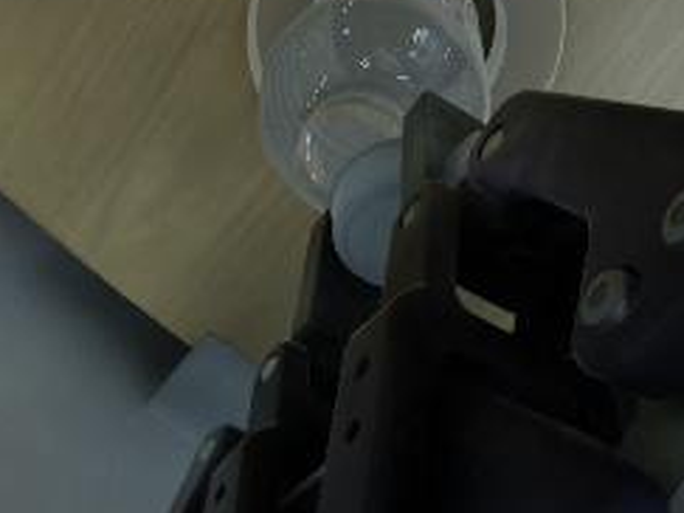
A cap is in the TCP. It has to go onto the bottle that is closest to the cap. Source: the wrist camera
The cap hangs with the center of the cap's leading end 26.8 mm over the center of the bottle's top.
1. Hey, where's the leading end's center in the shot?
(406, 199)

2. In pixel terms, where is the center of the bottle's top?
(352, 160)

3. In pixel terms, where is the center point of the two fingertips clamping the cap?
(413, 185)

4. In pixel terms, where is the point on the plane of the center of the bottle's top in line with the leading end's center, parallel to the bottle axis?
(413, 157)

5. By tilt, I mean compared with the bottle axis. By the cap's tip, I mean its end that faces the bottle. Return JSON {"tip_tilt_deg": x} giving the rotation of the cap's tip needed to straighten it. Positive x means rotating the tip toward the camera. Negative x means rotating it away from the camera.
{"tip_tilt_deg": -14}

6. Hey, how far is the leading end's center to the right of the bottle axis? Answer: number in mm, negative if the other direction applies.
13

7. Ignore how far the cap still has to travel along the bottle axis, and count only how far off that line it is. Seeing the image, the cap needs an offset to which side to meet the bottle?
The left

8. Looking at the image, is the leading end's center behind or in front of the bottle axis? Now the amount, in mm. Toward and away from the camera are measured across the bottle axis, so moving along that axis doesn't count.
4 mm in front

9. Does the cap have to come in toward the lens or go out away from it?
out

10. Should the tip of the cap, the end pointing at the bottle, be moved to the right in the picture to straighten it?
Yes

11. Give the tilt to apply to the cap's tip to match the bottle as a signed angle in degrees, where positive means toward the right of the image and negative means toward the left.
+9°
